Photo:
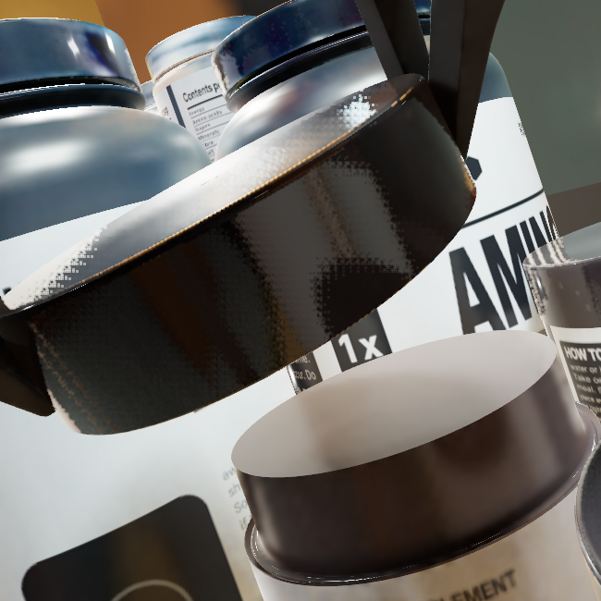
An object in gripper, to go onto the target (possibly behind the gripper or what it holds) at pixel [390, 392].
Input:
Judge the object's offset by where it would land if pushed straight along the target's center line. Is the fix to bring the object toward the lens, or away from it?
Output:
Away from the lens, 26.9 mm.

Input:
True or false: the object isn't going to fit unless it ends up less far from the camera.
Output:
False

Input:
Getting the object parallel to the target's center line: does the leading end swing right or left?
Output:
Left

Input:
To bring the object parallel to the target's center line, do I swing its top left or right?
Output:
Right

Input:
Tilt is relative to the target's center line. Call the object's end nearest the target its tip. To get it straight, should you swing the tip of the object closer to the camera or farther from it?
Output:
closer
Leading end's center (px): (270, 284)
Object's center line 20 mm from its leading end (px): (221, 200)
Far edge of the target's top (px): (371, 360)
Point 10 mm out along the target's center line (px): (377, 355)
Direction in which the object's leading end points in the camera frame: [0.46, 0.85, 0.26]

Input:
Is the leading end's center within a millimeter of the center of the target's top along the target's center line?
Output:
No
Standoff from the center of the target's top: 0.0375 m
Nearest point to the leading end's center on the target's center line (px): (340, 251)
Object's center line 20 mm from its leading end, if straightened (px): (237, 192)
